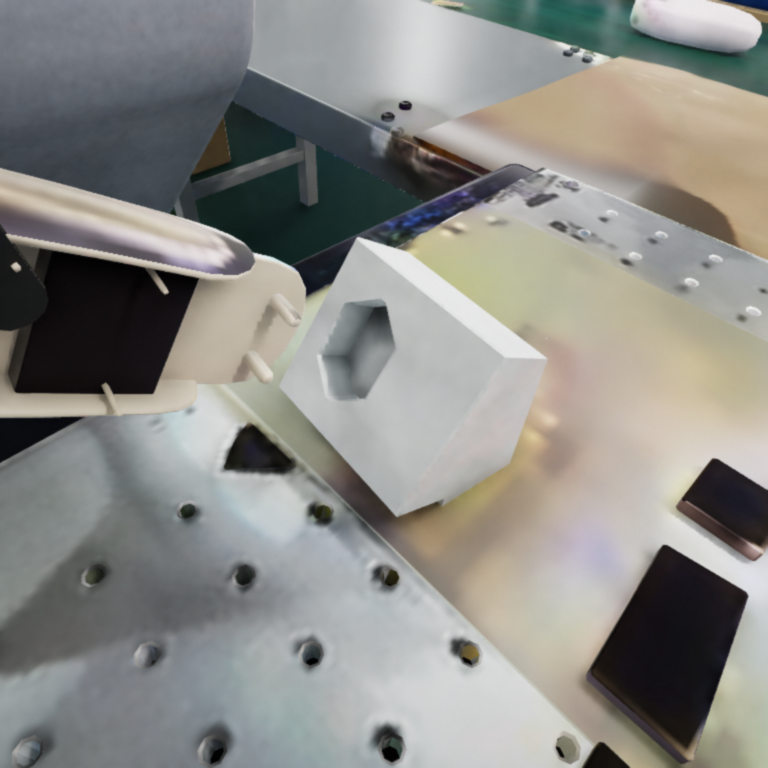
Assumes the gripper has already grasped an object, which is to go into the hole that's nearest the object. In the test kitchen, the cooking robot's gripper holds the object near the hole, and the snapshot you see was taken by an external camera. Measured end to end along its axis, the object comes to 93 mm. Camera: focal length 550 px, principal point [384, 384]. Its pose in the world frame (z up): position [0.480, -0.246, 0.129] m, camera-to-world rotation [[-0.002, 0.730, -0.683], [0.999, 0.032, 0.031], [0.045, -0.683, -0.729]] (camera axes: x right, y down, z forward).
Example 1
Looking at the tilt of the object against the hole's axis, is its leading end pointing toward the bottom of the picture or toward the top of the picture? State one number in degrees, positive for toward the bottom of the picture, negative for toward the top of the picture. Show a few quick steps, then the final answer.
Leading end at [294, 329]
30 mm back along its center line: [155, 312]
If it were straight, that would be at [163, 319]
The difference has a component of 7.1 px toward the top of the picture
At about 6.01 px/mm, that's 7.1 / 6.01 = 1.2 mm
Its tail end leans asin(1.2 / 30) = 2° that way, so its leading end points toward the bottom of the picture
Final answer: 2

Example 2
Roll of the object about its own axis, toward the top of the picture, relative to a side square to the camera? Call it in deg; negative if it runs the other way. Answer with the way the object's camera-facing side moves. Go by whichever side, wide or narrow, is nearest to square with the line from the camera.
-30

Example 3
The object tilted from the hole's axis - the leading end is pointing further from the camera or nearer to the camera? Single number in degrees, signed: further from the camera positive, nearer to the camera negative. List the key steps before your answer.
If it were straight, the object would be seen about 46° from end-on
It's seen about 51° from end-on
Its tail end leans 51 - 46 = 5° further from the camera, so its leading end points nearer to the camera
Final answer: -5

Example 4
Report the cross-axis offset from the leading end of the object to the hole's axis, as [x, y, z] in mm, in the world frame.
[2.7, -0.3, -3.1]

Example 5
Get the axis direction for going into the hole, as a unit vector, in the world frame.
[-0.57, 0.61, -0.54]

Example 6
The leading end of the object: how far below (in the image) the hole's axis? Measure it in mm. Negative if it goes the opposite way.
-4.1

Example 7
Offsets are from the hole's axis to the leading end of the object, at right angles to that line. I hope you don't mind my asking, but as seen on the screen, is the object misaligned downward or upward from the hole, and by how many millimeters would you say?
Upward, 4.1 mm

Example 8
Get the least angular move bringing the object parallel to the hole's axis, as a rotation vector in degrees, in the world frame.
[-3, 2, 5]

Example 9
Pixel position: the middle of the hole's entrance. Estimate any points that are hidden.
[354, 351]

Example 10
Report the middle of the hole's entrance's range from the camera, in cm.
13.3 cm

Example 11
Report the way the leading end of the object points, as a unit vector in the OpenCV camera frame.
[0.66, 0.02, 0.75]

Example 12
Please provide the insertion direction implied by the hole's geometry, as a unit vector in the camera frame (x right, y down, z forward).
[0.59, -0.02, 0.81]

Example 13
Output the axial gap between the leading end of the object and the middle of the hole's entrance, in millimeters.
20.4

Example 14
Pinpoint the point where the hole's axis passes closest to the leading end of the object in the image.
[292, 349]

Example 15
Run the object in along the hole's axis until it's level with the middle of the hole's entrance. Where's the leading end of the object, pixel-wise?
[355, 334]
